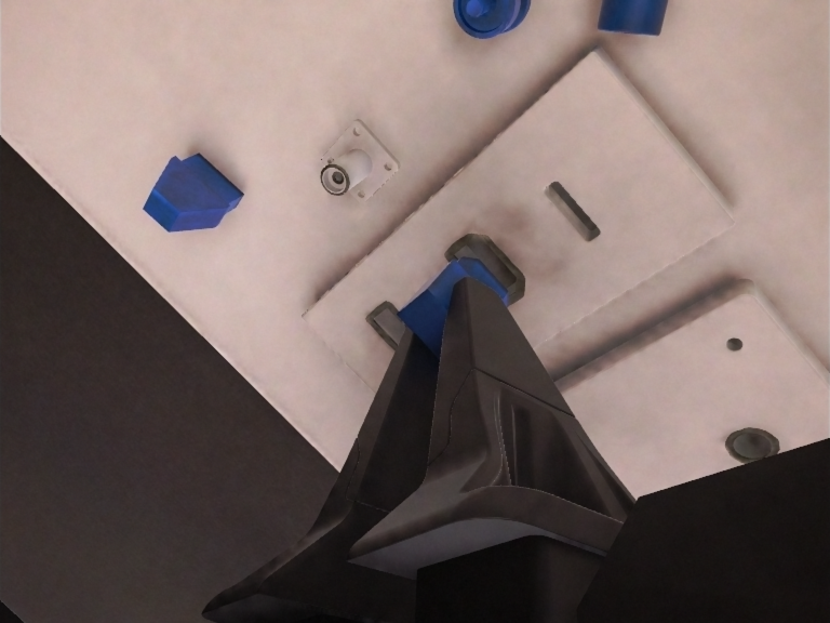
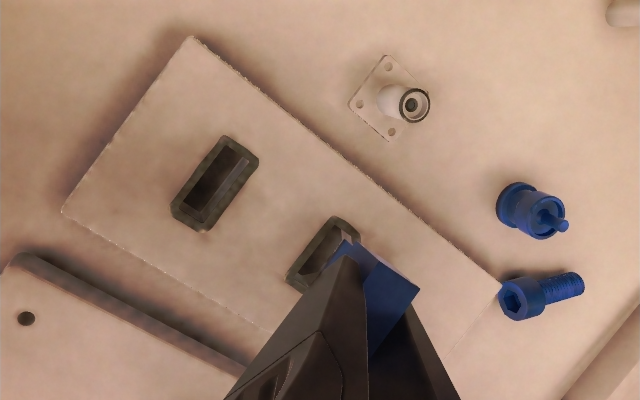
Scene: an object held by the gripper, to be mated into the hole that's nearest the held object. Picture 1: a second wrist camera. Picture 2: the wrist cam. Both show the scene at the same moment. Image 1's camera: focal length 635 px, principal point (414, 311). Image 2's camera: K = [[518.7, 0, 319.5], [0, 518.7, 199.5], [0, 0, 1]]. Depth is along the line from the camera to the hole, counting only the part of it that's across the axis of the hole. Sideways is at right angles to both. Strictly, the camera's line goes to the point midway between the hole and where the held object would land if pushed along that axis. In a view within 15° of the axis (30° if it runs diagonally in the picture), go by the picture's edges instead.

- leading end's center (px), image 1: (482, 283)
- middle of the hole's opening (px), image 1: (488, 270)
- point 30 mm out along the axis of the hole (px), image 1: (454, 326)
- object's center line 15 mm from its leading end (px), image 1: (460, 312)
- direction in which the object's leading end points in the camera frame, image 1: [0.44, -0.49, 0.75]
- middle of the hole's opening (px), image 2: (327, 260)
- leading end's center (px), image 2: (337, 275)
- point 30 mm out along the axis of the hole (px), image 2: (367, 313)
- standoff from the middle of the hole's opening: 8.3 mm
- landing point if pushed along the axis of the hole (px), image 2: (328, 262)
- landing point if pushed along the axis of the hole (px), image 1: (490, 270)
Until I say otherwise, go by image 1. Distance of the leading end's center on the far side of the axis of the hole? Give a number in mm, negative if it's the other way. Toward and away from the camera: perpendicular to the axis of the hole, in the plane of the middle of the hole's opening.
-0.5
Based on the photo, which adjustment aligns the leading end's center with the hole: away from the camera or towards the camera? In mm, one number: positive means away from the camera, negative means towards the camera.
0.5
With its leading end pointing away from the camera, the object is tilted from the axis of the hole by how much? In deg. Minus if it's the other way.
-4
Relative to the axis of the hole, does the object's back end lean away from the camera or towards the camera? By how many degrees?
4° away
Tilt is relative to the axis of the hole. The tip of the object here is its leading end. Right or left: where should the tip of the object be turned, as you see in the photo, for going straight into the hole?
left
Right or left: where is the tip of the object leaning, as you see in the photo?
right
